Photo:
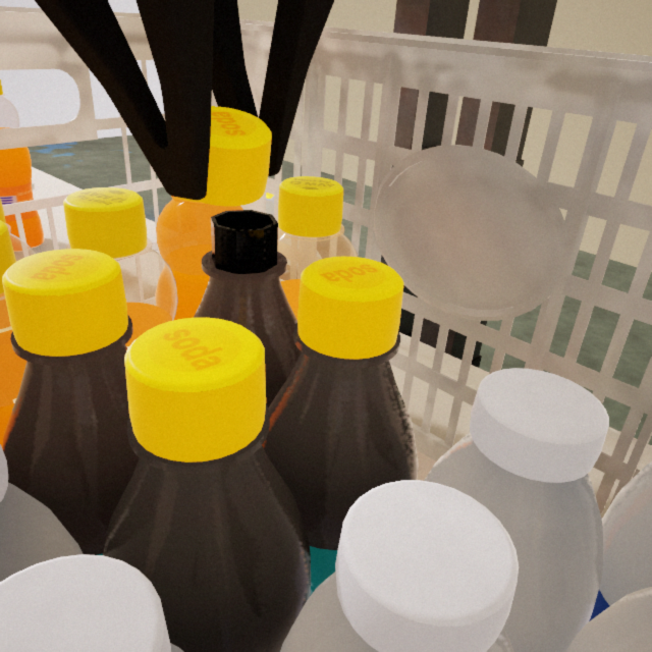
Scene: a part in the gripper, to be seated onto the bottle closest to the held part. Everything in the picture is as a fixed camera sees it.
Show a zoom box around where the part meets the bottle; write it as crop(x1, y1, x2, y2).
crop(60, 70, 300, 310)
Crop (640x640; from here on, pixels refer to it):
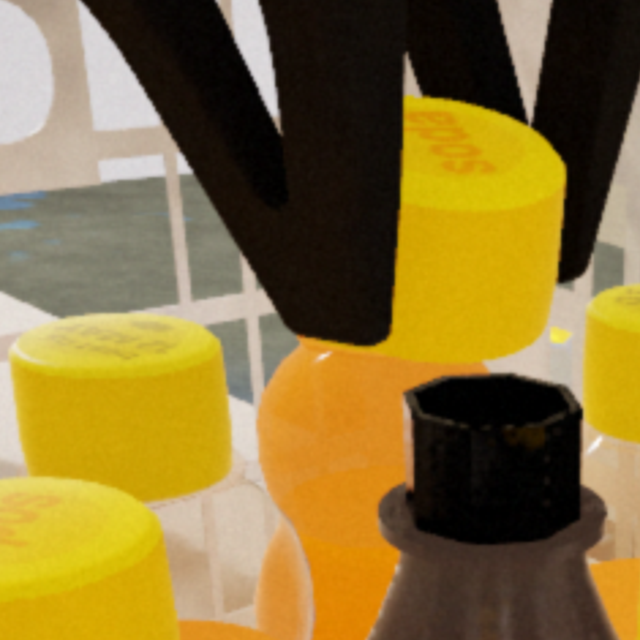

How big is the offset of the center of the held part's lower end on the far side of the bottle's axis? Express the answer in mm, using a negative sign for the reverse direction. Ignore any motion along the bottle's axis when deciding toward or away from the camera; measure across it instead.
-11

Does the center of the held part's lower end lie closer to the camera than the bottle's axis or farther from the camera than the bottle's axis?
closer

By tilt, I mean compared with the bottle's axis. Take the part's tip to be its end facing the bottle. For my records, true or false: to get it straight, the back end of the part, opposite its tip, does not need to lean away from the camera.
False

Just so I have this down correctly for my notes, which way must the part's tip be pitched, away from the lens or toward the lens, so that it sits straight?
Toward

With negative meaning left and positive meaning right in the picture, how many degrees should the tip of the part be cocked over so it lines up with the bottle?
5°

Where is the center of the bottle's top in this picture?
(491, 399)

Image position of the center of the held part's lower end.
(429, 302)

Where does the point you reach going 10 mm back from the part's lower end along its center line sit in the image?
(434, 220)

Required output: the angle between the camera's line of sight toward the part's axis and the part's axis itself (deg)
63

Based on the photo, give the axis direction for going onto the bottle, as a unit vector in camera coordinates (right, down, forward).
[-0.06, 0.87, 0.48]

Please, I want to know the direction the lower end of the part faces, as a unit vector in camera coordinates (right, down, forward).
[-0.18, 0.75, 0.64]

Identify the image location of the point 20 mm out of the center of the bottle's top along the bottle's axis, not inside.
(490, 240)

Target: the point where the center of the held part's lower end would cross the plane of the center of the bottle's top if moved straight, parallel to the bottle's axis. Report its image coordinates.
(432, 427)
